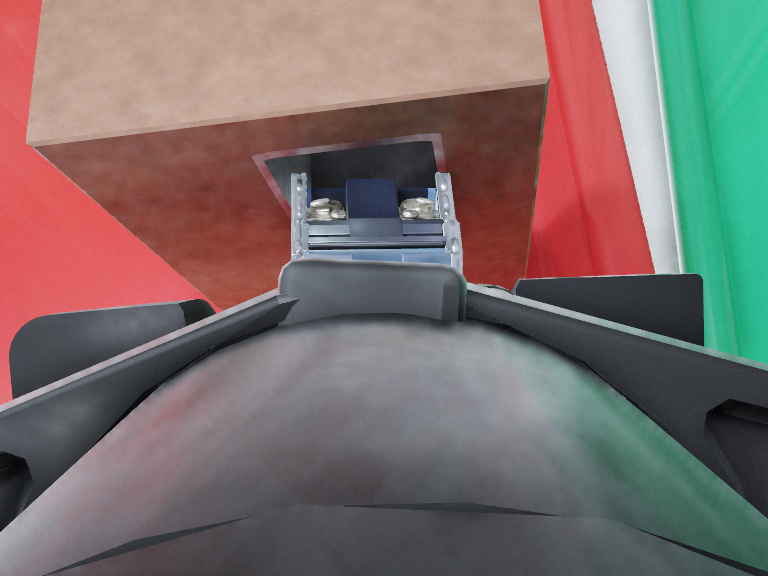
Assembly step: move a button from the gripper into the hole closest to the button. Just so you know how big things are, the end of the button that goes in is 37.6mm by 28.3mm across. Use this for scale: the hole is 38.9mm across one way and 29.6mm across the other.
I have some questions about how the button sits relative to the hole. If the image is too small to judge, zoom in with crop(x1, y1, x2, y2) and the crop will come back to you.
crop(210, 90, 540, 420)
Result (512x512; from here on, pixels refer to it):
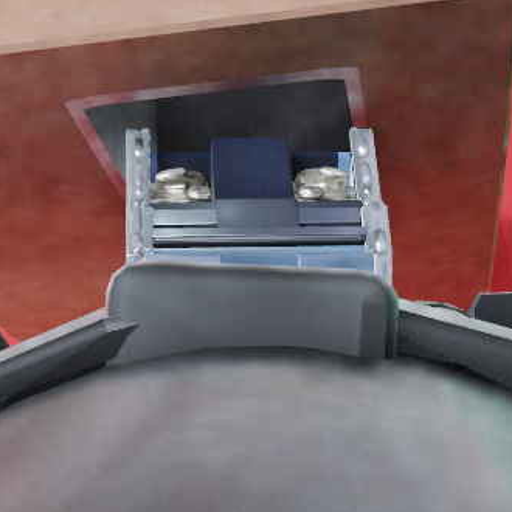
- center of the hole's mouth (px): (239, 168)
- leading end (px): (242, 189)
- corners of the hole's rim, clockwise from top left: (80, 107), (345, 76), (366, 216), (159, 238)
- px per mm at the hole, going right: 8.0
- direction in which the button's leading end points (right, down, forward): [-0.06, -0.92, 0.39]
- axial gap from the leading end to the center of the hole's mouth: 3 mm
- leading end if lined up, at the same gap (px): (240, 188)
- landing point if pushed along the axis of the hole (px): (241, 170)
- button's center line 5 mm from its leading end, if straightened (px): (244, 226)
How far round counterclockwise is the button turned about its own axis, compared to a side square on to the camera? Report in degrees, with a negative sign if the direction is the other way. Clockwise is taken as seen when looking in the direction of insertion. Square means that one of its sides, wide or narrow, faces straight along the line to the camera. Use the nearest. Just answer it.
-5
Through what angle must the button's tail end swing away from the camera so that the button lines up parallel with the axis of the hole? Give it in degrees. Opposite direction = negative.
4
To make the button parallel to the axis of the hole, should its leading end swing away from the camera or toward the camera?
toward
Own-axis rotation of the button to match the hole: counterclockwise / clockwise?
counterclockwise
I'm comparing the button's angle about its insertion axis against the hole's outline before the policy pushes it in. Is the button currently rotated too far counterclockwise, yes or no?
No.
